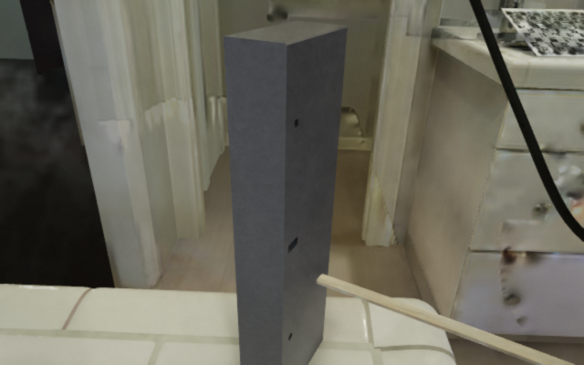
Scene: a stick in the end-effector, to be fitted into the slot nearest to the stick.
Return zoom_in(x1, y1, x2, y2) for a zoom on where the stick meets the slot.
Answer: zoom_in(250, 200, 400, 350)
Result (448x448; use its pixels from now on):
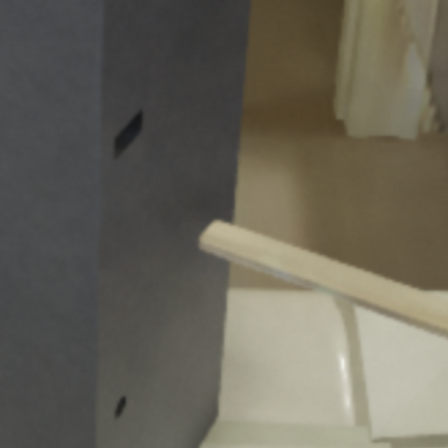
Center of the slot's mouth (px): [128, 135]
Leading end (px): [206, 233]
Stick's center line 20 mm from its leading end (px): [374, 298]
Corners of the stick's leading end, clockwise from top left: [216, 217], [215, 227], [195, 249], [197, 239]
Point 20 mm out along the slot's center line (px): [291, 190]
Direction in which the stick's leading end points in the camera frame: [-0.87, -0.25, 0.41]
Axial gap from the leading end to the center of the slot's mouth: 10.9 mm
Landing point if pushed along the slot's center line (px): [121, 202]
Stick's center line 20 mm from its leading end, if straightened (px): [375, 295]

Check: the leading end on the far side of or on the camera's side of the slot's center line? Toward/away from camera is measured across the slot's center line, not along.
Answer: Far side

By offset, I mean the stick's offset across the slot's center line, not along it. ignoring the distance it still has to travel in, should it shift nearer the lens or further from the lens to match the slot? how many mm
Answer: nearer the lens, 5.1 mm

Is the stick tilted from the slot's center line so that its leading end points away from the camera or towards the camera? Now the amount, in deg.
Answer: 0°
